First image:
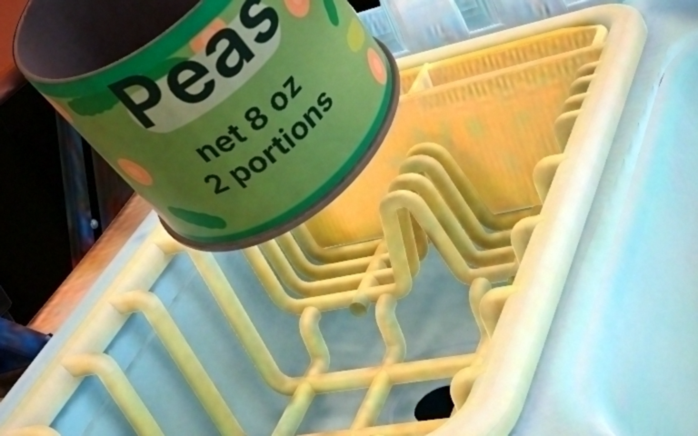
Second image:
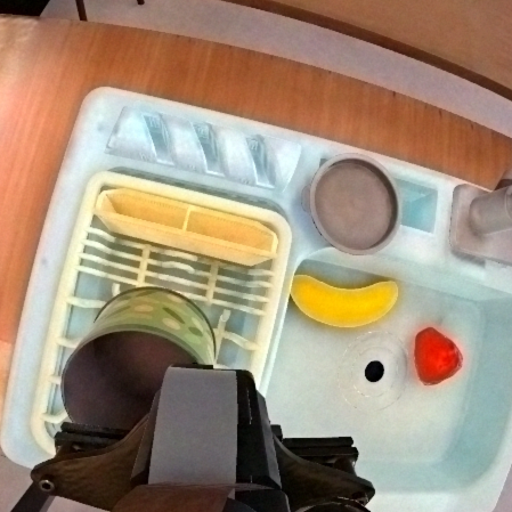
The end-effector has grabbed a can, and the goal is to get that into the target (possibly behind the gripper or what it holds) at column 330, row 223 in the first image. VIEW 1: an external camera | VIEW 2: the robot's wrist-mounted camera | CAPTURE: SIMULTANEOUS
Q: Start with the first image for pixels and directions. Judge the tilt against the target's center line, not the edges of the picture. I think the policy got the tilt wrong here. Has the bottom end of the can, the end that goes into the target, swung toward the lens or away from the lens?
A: away
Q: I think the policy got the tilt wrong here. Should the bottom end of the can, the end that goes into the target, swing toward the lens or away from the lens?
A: toward
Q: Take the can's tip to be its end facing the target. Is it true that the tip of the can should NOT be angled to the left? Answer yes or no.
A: no
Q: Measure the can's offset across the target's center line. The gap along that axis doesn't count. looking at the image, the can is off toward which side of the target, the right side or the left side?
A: the left side
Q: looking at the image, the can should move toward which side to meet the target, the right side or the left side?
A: the right side
